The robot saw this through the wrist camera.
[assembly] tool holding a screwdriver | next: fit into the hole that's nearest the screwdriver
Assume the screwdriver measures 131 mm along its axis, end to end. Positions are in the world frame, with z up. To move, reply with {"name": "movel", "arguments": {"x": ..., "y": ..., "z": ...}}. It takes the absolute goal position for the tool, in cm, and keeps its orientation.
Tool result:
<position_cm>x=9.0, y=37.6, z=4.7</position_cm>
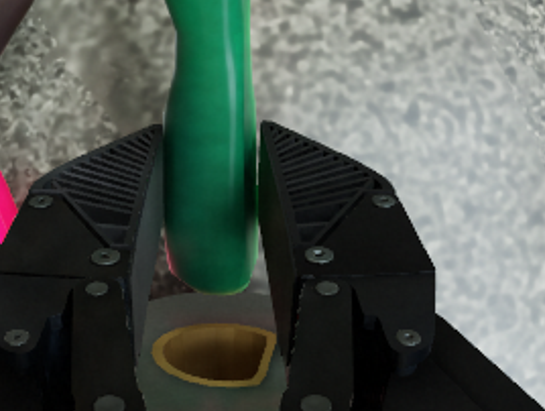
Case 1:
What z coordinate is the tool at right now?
4.7
